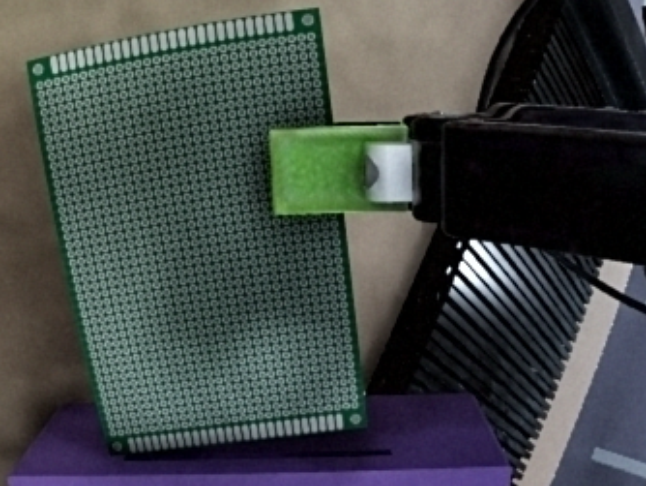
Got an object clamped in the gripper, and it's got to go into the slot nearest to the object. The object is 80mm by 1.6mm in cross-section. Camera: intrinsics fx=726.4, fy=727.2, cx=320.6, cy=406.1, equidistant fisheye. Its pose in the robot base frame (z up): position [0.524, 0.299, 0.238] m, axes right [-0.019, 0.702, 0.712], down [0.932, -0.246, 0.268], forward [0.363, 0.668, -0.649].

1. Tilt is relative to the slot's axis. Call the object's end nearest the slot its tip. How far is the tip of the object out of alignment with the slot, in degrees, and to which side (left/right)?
6 degrees, right

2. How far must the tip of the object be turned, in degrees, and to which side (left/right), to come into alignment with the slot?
6 degrees, left

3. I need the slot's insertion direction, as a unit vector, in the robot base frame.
[1.00, 0.06, 0.00]

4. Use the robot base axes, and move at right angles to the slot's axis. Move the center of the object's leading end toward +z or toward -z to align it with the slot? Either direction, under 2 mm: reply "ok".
+z

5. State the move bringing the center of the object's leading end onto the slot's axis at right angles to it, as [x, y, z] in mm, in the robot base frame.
[-0.2, 3.4, 5.1]

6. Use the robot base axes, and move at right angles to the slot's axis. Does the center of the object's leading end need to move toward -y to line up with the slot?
No
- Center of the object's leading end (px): [235, 441]
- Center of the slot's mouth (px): [255, 455]
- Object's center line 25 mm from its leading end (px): [221, 364]
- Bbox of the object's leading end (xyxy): [110, 424, 367, 456]
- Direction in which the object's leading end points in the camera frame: [0.12, 0.91, 0.40]
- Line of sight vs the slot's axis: 63°
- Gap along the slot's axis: 4.5 mm
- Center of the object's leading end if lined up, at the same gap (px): [254, 442]
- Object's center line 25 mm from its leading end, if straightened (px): [229, 363]
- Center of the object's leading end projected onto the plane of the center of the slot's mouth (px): [236, 454]
